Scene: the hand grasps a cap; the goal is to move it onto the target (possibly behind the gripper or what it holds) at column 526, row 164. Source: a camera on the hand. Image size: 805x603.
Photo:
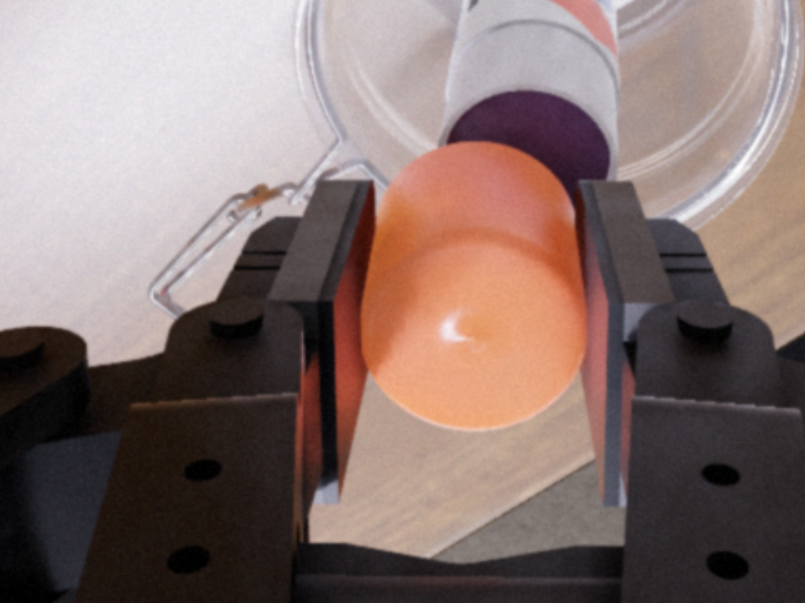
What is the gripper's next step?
Tilt the cap's tail end 3° to the left and 8° away from the viewer, pivoting on its leading end. Move the cap 5.8 mm to the right and 7.2 mm toward the viewer. Then push it straight on.

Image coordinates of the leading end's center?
(476, 233)

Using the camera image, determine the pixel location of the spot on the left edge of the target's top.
(435, 153)

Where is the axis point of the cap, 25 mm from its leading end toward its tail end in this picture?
(473, 339)

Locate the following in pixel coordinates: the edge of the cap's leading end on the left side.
(375, 224)

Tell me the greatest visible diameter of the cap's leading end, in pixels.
201 px

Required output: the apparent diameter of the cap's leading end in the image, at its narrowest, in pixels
179 px

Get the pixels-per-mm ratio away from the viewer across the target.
6.2

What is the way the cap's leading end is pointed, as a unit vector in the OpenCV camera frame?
[0.01, -0.30, 0.96]

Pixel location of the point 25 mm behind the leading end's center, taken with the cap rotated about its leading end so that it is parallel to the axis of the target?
(458, 361)

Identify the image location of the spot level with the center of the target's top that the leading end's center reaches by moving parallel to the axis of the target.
(480, 203)

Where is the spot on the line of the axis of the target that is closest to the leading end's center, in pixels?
(524, 193)

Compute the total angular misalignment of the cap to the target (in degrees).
8°
